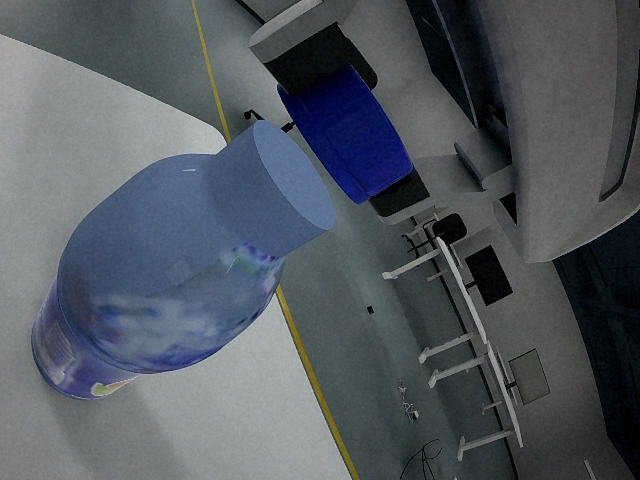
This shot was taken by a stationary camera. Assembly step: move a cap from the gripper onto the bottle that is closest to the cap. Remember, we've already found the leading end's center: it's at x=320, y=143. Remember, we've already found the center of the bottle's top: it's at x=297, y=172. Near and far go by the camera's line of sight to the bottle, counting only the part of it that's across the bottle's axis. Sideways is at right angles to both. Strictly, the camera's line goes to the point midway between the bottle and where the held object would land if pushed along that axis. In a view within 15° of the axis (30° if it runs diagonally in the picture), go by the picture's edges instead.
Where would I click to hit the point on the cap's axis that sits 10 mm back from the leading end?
x=350, y=123
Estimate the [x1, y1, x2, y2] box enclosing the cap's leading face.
[275, 84, 359, 204]
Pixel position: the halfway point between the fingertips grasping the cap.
x=324, y=142
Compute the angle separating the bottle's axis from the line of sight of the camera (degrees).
71.0
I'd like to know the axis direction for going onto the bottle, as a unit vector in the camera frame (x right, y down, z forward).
[-0.80, 0.46, 0.38]
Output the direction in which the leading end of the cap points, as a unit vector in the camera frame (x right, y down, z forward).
[-0.82, 0.50, 0.28]
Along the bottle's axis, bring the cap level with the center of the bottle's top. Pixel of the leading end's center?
x=297, y=159
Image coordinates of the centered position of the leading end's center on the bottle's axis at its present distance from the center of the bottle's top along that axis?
x=322, y=155
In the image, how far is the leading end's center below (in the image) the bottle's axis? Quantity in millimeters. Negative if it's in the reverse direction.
-3.1
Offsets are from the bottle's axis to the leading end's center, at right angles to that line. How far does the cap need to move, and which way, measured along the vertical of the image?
3.1 mm toward the bottom
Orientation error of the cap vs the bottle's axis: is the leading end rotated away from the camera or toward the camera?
toward
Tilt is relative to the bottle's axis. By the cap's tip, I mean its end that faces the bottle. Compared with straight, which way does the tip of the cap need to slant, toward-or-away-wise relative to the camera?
Away from the camera
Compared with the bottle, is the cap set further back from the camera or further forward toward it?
Further back
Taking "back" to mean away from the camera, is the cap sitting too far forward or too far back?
too far back
